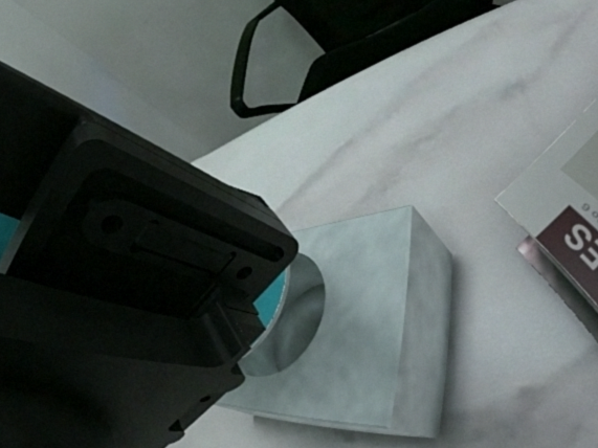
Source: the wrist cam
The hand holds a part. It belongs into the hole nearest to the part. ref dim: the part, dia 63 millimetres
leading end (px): [237, 294]
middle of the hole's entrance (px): [270, 311]
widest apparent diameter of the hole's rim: 133 px
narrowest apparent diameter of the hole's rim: 90 px
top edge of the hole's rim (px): [300, 252]
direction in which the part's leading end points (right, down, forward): [0.69, 0.43, 0.58]
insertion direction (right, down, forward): [0.65, 0.46, 0.60]
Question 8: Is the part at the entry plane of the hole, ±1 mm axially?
no
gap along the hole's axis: 21.4 mm
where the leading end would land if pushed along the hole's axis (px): [269, 311]
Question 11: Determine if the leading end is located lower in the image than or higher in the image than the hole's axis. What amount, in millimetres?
0.0 mm
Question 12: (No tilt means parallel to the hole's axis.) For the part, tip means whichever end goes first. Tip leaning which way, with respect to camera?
Toward the camera.
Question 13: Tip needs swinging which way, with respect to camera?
Away from the camera.
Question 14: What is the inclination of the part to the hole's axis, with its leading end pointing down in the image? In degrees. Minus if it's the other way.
-2
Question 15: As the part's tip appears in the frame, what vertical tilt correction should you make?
Tip tilted down
